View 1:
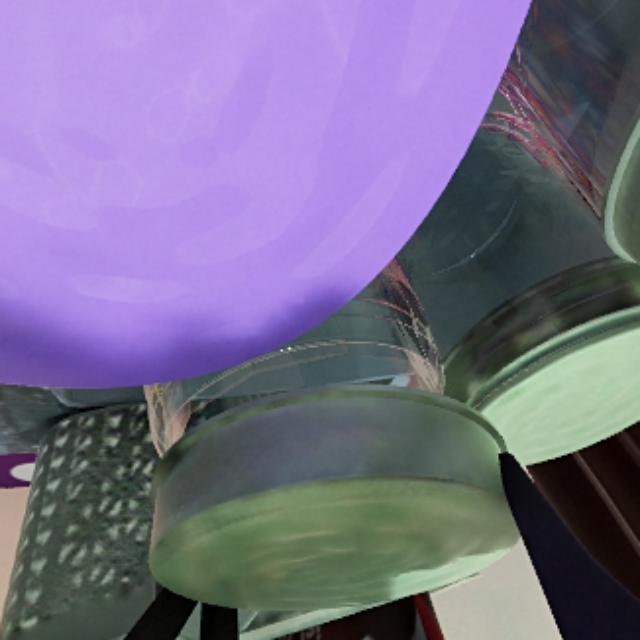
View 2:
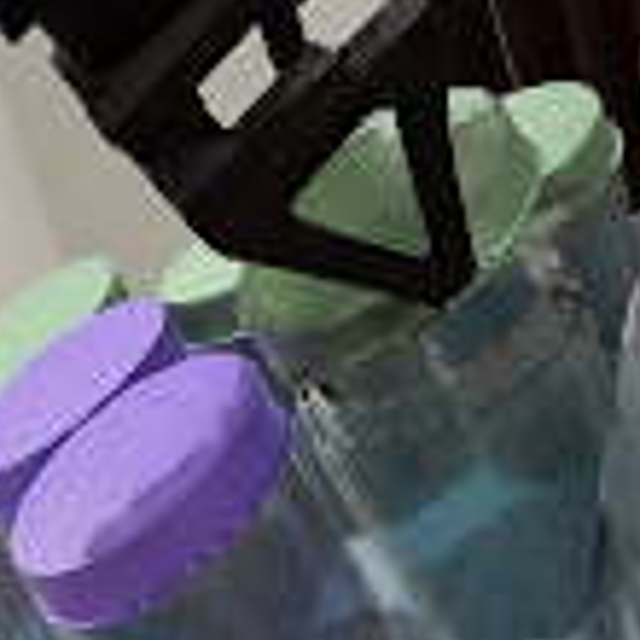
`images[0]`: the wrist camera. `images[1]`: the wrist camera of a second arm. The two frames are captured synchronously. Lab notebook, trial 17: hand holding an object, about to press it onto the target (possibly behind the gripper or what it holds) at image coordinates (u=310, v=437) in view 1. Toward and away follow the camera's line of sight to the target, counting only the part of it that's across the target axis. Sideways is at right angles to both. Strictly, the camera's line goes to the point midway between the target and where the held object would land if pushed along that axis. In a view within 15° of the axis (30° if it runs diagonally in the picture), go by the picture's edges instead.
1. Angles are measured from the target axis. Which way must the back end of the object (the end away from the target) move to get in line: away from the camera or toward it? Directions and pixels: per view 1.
Away from the camera
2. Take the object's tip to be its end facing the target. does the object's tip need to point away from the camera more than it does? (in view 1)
no
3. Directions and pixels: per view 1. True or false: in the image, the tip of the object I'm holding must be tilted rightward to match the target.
False
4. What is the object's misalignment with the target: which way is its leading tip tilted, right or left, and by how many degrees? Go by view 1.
Right, 8 degrees
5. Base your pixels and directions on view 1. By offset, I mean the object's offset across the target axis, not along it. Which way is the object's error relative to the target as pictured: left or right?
Right
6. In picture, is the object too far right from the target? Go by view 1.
Yes
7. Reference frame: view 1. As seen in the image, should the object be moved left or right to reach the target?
Left
